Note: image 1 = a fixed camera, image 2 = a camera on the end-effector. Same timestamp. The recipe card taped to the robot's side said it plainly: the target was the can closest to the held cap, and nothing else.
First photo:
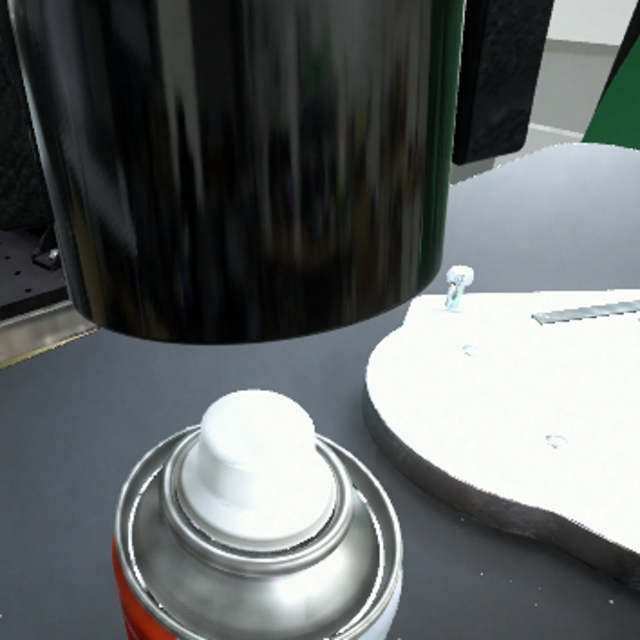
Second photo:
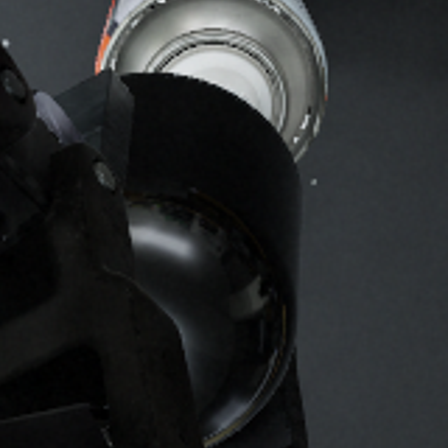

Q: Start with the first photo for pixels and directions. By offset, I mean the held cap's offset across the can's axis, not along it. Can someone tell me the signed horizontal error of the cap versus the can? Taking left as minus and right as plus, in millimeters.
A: -3.1 mm

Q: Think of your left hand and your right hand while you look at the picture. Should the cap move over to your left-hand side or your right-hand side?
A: It should move over to the right-hand side.

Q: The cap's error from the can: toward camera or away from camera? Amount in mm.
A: Away from camera, 13.1 mm.

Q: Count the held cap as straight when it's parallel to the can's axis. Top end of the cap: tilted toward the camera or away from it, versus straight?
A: Away

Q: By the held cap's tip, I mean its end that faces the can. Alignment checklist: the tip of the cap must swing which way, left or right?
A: left

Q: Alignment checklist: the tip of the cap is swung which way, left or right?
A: right

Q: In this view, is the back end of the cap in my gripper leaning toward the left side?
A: Yes
